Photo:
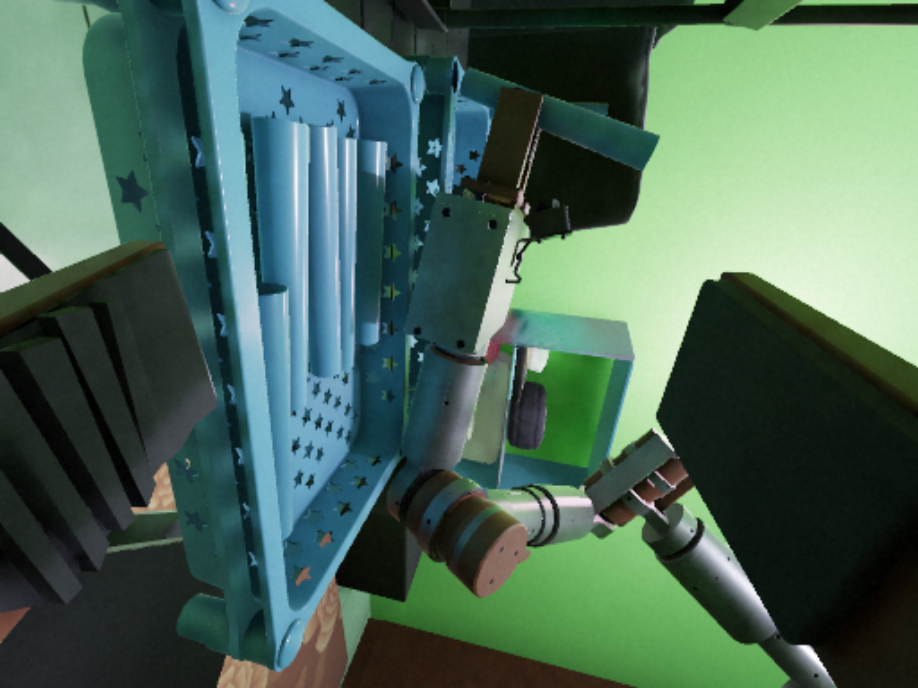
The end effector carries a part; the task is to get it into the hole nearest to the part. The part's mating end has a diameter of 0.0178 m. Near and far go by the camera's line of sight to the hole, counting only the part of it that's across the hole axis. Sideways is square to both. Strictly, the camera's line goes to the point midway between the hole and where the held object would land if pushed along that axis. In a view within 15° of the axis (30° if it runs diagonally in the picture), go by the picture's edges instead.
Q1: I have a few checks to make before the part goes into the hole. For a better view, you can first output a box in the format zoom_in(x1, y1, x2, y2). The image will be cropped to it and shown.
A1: zoom_in(380, 0, 560, 180)
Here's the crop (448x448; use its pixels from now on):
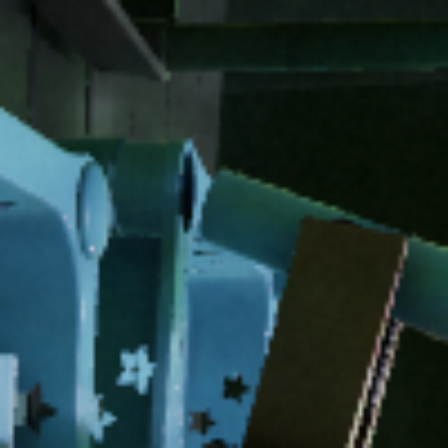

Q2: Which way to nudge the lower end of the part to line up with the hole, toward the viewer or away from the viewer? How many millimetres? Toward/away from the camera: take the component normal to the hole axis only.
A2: Can't tell exactly from this view: probably between 5 mm toward and 17 mm away. I'd look again from closer, or from another side.

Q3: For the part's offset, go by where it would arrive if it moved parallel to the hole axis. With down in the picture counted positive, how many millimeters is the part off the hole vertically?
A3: 3 mm

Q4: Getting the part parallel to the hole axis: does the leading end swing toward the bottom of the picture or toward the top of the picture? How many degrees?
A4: 15° down

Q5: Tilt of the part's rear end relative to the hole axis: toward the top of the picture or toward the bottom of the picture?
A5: Down

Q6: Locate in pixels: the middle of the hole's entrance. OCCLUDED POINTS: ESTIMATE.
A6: (188, 191)

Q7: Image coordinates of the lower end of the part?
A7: (210, 204)

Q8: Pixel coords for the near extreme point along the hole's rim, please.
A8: (180, 190)

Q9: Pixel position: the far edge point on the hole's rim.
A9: (196, 191)

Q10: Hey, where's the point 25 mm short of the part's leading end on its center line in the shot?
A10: (295, 237)

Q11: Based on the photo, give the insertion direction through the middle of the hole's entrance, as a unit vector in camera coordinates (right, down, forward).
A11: [-0.98, -0.15, 0.17]

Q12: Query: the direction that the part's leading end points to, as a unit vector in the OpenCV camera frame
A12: [-0.90, -0.42, 0.13]

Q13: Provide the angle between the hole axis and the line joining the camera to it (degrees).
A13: 77

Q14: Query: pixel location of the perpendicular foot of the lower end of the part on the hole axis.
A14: (213, 192)
